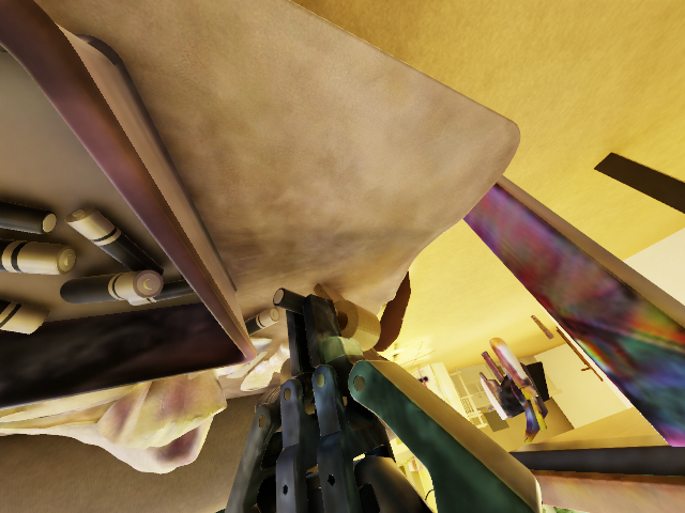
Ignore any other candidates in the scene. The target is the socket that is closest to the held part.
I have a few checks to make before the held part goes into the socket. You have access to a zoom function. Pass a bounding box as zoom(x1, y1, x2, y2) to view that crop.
zoom(280, 280, 390, 390)
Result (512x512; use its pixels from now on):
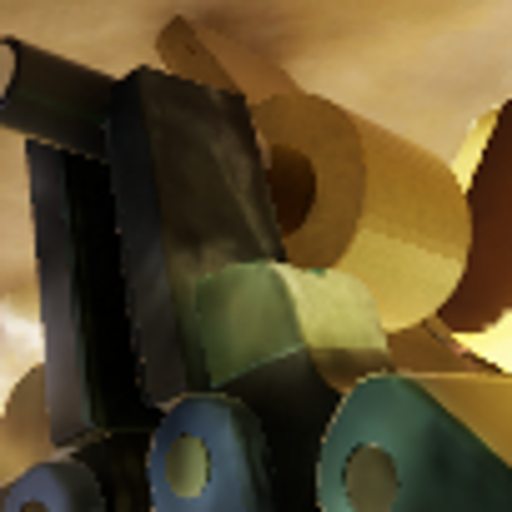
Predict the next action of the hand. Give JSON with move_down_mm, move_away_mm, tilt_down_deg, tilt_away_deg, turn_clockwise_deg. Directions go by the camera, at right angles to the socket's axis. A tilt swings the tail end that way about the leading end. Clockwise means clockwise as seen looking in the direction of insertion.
{"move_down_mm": 1.6, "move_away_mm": 3.4, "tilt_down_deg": 0, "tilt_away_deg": -3, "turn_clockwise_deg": 0}
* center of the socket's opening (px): x=277, y=191
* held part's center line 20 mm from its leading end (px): x=146, y=132
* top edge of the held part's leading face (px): x=260, y=133
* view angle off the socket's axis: 39 degrees
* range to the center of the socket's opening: 16.0 cm
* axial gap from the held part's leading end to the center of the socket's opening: 12.1 mm
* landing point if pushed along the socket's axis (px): x=297, y=187
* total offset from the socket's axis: 3.8 mm
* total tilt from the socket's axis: 3 degrees
